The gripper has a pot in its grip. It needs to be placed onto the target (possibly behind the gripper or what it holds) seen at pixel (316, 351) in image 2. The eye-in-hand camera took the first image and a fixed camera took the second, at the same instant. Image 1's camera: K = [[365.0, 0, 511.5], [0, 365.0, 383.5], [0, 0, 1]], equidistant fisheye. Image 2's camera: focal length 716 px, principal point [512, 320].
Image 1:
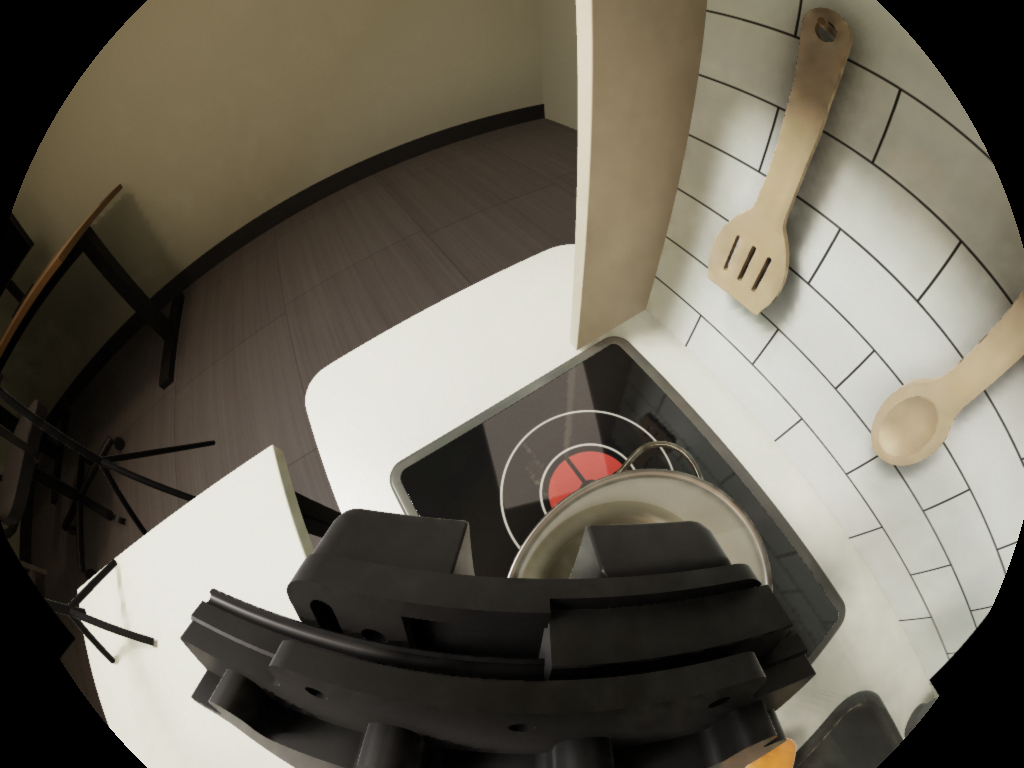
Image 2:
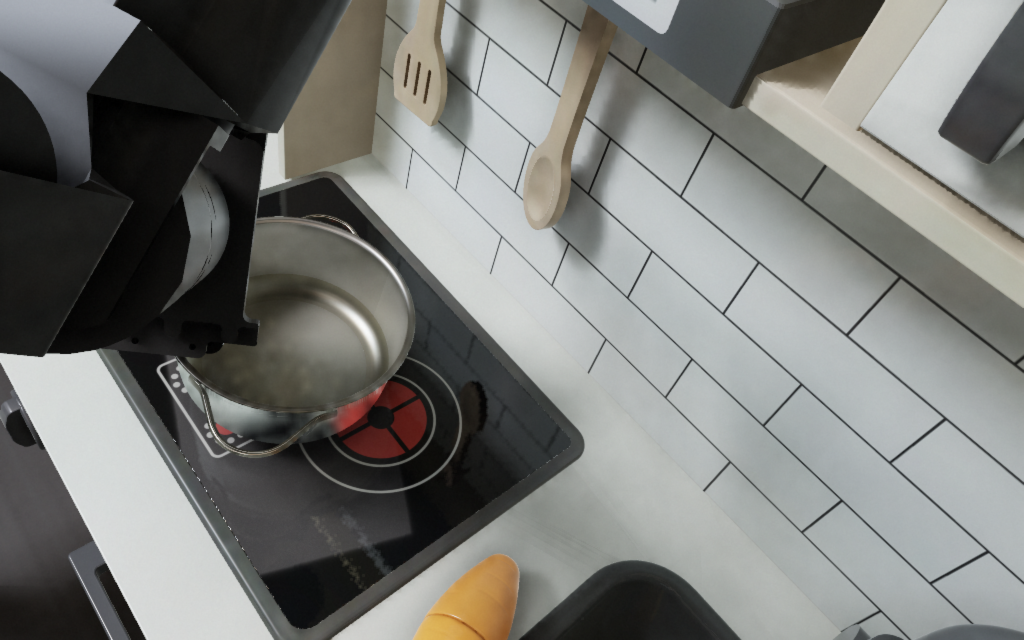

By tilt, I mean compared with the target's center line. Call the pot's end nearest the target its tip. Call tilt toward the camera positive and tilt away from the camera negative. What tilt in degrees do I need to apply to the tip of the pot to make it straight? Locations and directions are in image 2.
+3°

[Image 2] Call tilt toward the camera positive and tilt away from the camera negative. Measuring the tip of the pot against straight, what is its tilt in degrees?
-3°

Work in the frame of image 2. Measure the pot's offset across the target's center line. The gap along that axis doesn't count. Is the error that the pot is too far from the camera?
No

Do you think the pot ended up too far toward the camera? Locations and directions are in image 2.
Yes

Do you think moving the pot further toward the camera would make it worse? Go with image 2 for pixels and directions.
Yes

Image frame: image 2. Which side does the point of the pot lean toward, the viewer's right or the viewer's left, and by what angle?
The viewer's left, 5°

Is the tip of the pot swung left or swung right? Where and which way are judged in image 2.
It's swung left.

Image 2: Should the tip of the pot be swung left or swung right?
It should be swung right.

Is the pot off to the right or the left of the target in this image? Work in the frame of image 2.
The left

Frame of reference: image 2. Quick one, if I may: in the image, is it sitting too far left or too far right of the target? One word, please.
left

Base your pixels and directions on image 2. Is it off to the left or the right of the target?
left
